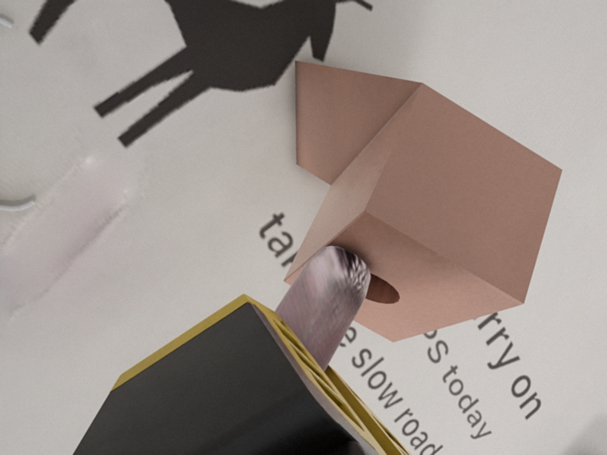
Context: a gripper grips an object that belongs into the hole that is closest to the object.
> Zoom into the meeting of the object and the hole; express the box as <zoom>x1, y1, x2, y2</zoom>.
<zoom>220, 200, 440, 420</zoom>
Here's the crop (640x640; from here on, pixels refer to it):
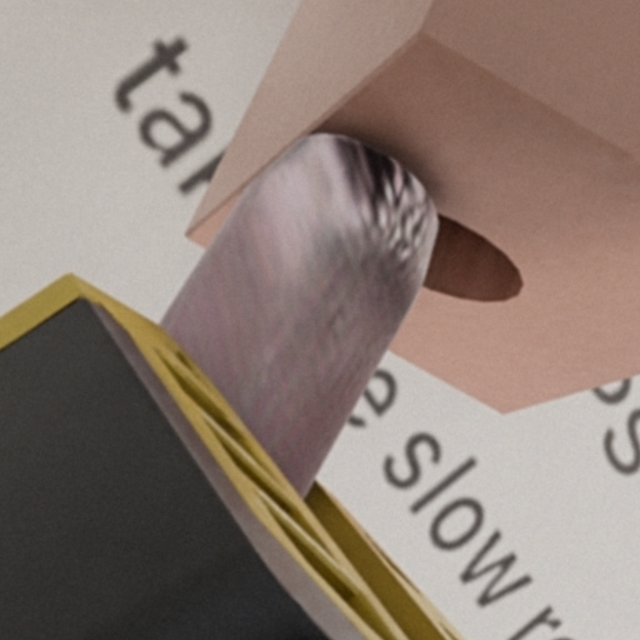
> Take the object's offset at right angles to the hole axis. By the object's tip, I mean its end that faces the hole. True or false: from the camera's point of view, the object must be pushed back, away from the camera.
True
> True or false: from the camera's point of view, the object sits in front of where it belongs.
True
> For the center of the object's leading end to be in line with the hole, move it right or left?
Right
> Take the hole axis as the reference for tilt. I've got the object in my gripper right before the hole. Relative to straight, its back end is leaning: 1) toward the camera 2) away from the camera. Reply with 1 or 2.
1
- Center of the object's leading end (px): (370, 176)
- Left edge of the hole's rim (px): (336, 210)
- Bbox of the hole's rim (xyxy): [336, 197, 523, 302]
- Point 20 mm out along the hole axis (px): (354, 425)
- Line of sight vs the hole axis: 68°
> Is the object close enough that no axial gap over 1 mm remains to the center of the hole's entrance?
Yes
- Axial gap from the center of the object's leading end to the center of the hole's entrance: 0.1 mm
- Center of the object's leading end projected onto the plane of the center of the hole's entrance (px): (371, 175)
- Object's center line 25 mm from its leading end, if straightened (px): (266, 405)
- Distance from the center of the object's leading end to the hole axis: 14.6 mm
